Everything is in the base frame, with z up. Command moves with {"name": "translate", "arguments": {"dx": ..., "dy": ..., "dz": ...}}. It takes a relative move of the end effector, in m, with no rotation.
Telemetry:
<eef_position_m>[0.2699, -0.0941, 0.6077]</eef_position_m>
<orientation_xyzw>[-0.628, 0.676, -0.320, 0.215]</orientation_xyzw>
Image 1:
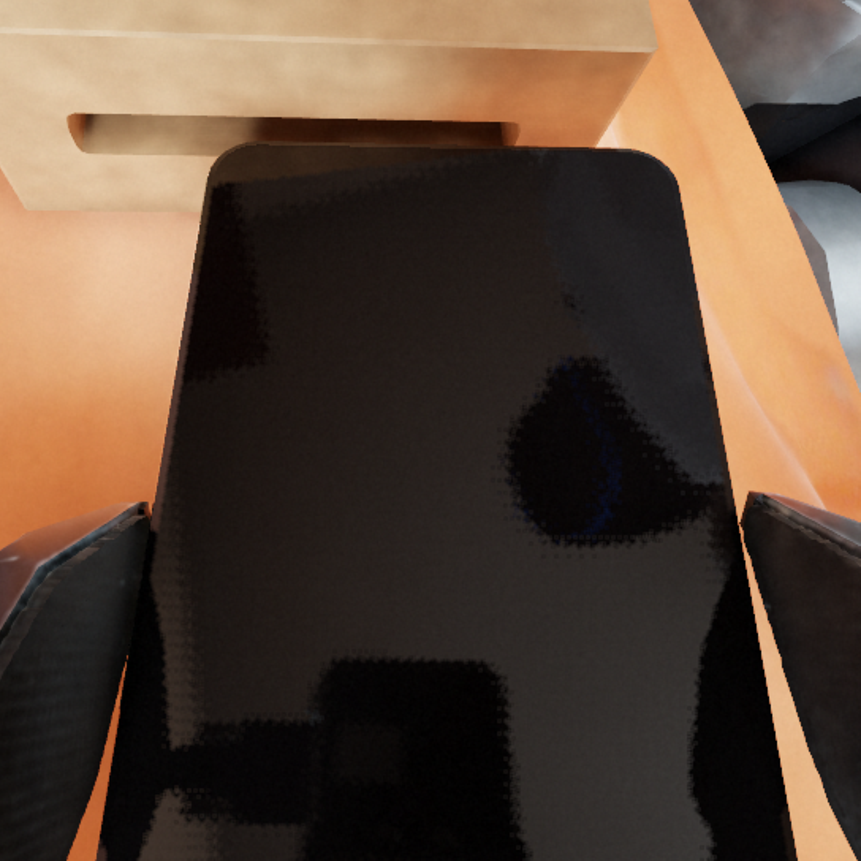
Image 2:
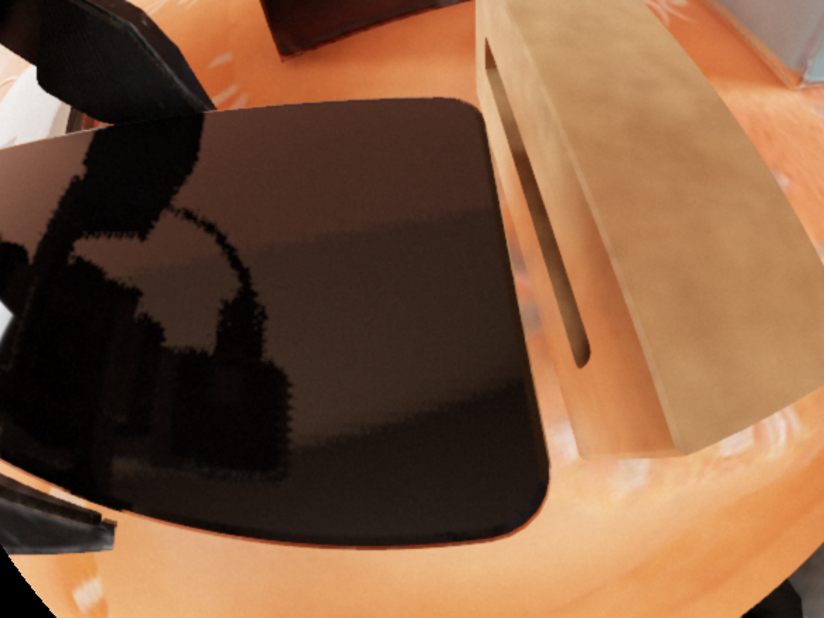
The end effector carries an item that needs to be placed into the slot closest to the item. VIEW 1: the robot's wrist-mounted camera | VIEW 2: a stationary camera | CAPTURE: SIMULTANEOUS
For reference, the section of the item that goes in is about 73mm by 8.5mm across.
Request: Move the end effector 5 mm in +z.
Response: {"name": "translate", "arguments": {"dx": 0.0000, "dy": 0.0000, "dz": 0.0050}}
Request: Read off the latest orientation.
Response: [-0.628, 0.676, -0.320, 0.215]
